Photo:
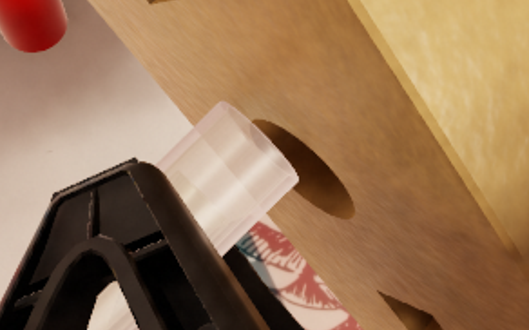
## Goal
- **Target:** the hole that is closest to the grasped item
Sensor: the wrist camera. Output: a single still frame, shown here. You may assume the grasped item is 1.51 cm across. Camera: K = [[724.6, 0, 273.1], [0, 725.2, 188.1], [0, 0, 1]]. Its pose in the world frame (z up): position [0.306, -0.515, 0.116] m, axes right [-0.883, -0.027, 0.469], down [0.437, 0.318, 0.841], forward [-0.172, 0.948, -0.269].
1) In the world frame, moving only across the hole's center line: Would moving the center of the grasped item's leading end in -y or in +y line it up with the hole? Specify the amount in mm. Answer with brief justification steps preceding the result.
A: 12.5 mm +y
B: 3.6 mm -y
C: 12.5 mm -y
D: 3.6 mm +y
Move right ≈ 6.9 mm, along [-0.34, 0.22, 0.91]
Move away from the camera ≈ 2.1 mm, along [0.08, 0.97, -0.21]
y: 6.9 × 0.22 + 2.1 × 0.97 = 3.6 mm
Answer: D
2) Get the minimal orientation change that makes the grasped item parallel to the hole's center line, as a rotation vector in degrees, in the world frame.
[3, -3, -8]
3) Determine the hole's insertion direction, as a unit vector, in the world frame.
[-0.94, 0.00, -0.35]
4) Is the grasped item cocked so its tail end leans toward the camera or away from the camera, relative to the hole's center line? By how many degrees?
Away, 9°
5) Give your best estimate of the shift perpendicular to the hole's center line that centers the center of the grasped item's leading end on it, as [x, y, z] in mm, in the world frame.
[-2.2, 3.6, 5.8]
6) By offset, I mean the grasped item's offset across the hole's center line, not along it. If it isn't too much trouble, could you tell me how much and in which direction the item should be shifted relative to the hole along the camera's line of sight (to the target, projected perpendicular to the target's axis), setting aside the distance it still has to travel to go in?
2.1 mm away from the camera
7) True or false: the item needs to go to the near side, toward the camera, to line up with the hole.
False
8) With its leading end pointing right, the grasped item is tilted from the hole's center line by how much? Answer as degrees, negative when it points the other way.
1
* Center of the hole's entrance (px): x=300, y=170
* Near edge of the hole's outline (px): x=318, y=155
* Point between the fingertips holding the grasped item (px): x=144, y=223
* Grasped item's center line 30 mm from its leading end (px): x=98, y=299
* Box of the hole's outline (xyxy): [249, 118, 354, 219]
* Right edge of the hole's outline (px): x=350, y=218
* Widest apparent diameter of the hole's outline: 139 px
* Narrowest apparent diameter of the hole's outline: 41 px
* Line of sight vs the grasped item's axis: 82°
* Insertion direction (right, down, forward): [0.67, -0.70, 0.25]
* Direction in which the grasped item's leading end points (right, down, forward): [0.70, -0.70, 0.10]
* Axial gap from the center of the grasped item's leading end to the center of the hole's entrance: 1.7 mm
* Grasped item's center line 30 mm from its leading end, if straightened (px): x=99, y=305
